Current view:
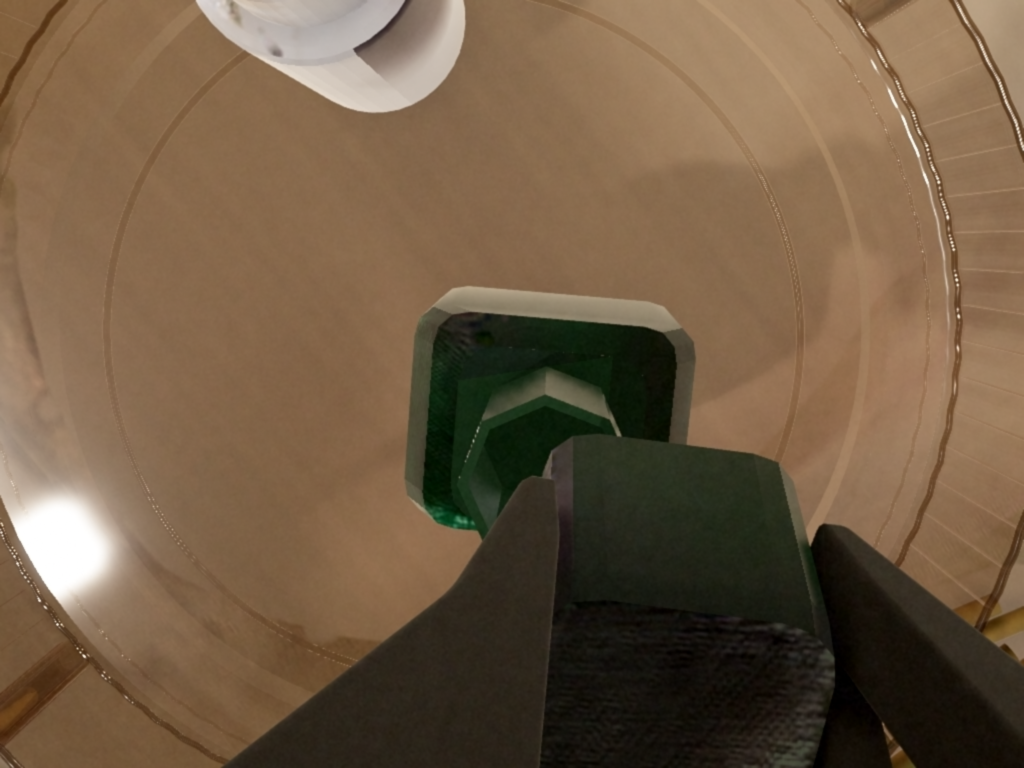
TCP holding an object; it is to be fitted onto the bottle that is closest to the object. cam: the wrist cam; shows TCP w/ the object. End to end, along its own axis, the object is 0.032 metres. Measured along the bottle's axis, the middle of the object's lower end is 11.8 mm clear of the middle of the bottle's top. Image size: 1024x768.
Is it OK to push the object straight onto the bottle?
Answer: No. Swing the object's rear end 3° right and 15° toward the top of the picture, pivoting on its leading end. Shift the object 13.6 mm left and 5.2 mm toward the top of the picture. Then slide it straight on.

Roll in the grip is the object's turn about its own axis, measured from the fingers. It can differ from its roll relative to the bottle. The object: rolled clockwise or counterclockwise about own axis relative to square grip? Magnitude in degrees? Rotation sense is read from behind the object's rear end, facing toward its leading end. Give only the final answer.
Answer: counterclockwise, 3°

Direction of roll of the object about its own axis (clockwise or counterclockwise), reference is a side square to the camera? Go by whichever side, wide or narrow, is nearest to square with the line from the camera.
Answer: clockwise
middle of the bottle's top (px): (546, 483)
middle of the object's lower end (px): (657, 548)
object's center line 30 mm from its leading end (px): (670, 710)
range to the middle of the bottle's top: 14.5 cm
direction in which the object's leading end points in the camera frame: [0.08, -0.39, 0.92]
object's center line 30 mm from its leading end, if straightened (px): (687, 640)
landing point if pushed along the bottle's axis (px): (648, 522)
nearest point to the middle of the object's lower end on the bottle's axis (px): (546, 506)
